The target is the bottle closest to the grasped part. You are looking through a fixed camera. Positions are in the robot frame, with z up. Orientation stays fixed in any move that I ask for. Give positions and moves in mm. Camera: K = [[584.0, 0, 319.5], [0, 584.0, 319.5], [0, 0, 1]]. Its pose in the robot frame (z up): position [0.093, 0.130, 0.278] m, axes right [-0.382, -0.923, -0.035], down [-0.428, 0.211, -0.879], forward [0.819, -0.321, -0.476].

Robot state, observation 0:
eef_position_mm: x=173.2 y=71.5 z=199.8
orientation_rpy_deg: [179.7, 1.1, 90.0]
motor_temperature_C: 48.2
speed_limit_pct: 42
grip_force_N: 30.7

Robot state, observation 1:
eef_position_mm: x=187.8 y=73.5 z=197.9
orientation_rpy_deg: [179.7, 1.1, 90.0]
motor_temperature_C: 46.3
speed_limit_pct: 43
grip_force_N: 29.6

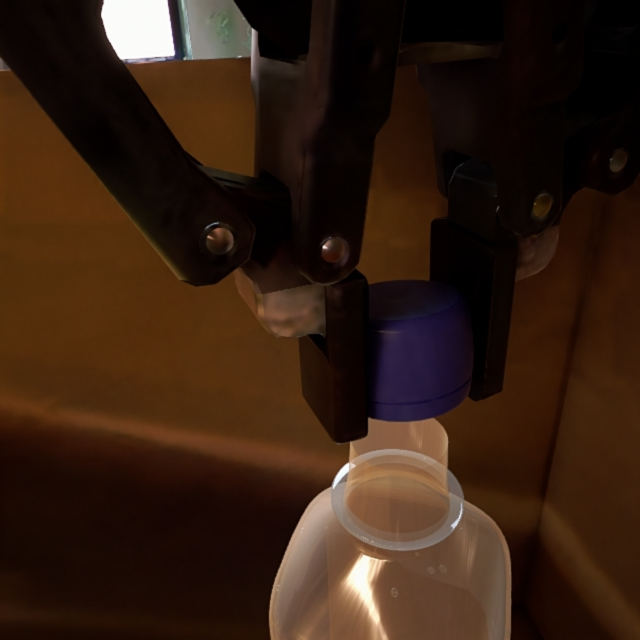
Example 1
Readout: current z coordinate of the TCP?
197.9 mm

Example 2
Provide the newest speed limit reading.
43%

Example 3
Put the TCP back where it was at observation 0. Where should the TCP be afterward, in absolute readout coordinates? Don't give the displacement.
x=173.2 y=71.5 z=199.8

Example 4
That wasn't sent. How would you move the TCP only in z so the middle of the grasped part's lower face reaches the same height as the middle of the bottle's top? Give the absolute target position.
x=187.8 y=73.5 z=184.0

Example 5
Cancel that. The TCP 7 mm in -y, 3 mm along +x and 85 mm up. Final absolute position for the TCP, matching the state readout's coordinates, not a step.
x=190.8 y=66.5 z=282.9
